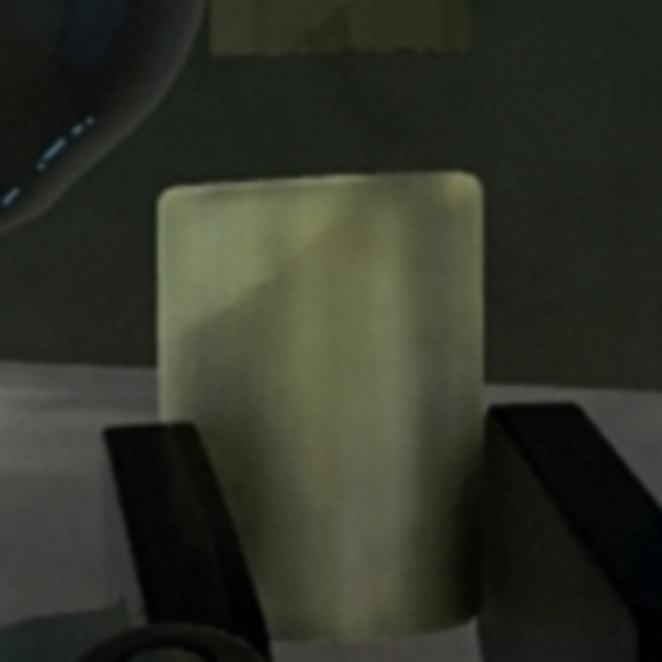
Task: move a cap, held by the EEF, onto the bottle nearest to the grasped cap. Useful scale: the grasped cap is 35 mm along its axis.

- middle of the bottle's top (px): (338, 52)
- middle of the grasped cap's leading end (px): (316, 179)
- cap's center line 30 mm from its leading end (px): (330, 560)
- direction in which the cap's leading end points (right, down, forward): [-0.05, -1.00, -0.04]
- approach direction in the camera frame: [-0.01, -0.99, -0.11]
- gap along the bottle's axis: 10 mm
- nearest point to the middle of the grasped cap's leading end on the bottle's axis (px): (336, 173)
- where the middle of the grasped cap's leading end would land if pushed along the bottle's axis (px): (318, 50)

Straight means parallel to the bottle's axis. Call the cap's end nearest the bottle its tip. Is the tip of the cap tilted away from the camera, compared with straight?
Yes

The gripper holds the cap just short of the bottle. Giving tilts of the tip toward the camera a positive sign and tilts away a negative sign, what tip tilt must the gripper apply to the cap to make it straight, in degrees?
+4°

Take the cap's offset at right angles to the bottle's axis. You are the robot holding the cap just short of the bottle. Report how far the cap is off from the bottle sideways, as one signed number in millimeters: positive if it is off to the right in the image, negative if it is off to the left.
-2 mm

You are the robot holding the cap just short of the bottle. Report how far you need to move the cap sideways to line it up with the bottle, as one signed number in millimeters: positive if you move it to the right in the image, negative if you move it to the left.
+2 mm
